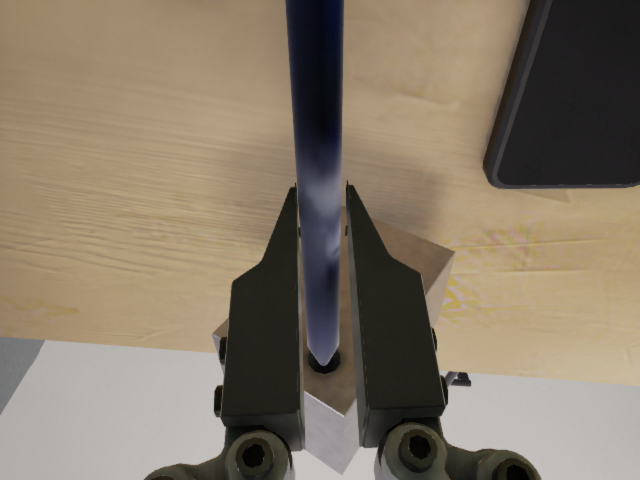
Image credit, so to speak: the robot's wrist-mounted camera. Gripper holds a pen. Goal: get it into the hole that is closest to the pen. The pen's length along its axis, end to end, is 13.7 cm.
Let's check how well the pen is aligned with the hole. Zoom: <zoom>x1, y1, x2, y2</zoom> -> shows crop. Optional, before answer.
<zoom>250, 270, 410, 430</zoom>
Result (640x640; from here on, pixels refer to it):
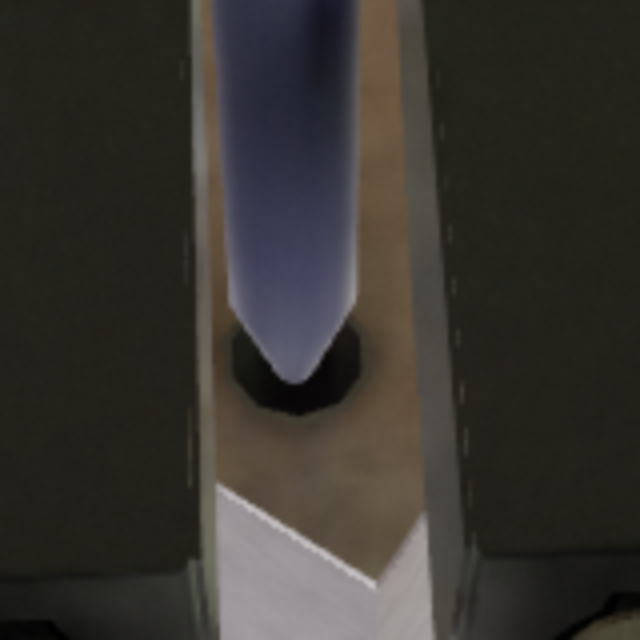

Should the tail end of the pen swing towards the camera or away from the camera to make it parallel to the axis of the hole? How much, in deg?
0 deg

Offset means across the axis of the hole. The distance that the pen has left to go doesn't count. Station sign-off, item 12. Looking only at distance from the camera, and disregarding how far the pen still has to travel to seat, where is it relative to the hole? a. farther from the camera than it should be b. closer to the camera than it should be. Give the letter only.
b

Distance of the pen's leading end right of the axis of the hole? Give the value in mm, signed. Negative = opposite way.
0

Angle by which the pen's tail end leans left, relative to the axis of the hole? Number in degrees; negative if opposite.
0
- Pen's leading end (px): (294, 367)
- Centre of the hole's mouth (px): (296, 356)
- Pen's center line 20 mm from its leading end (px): (291, 231)
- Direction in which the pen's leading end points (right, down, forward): [0.02, 0.73, 0.68]
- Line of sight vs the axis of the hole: 33 deg
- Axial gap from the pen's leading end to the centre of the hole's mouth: 7 mm
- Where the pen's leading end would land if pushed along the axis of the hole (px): (295, 408)
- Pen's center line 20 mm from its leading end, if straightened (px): (291, 232)
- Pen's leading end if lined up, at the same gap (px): (295, 315)
